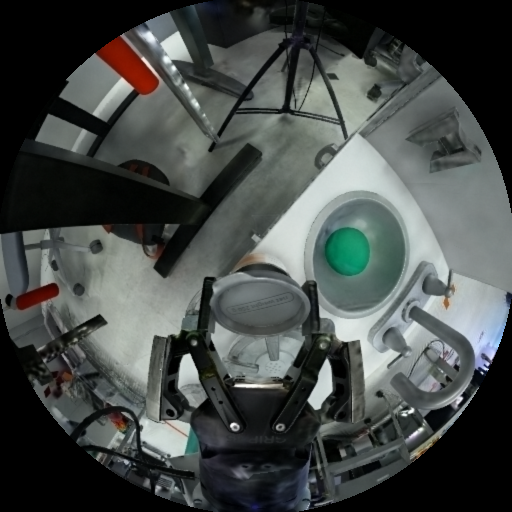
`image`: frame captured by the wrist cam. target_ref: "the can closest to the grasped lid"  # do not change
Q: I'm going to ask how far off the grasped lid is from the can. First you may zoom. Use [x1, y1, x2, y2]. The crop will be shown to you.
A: [140, 190, 340, 390]
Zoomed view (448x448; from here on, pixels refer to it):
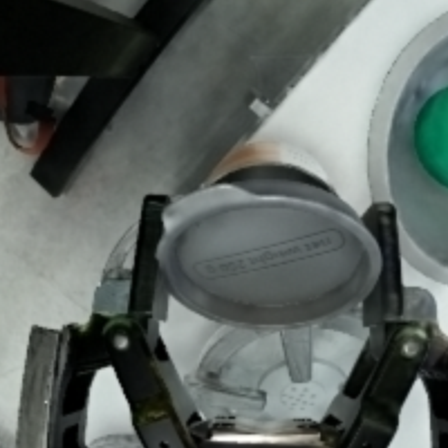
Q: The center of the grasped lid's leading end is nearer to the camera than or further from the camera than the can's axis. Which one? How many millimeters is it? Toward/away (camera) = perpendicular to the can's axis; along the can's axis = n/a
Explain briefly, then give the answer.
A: Leading end at [268, 253], can at [267, 245]
Gap along the axis ≈ 26.4 mm
Pushed straight in, it lands at [269, 224]
Its miss has a component of 21.0 px nearer to the camera
Scale that way ≈ 2.5 px/mm
Offset = 21.0 / 2.5 = 8.4 mm
Answer: 8.4 mm nearer
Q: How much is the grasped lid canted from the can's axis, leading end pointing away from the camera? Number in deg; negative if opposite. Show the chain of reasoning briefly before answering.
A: If it were straight, the grasped lid would be seen about 24° from end-on
It's seen about 52° from end-on
Its tail end leans 52 - 24 = 28° further from the camera, so its leading end points nearer to the camera
Answer: -28
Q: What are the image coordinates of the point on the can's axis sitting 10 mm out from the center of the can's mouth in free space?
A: [266, 256]
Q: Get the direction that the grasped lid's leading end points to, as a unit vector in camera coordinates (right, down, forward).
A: [0.03, -0.59, 0.80]
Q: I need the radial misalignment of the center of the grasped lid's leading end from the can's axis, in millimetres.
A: 8.4
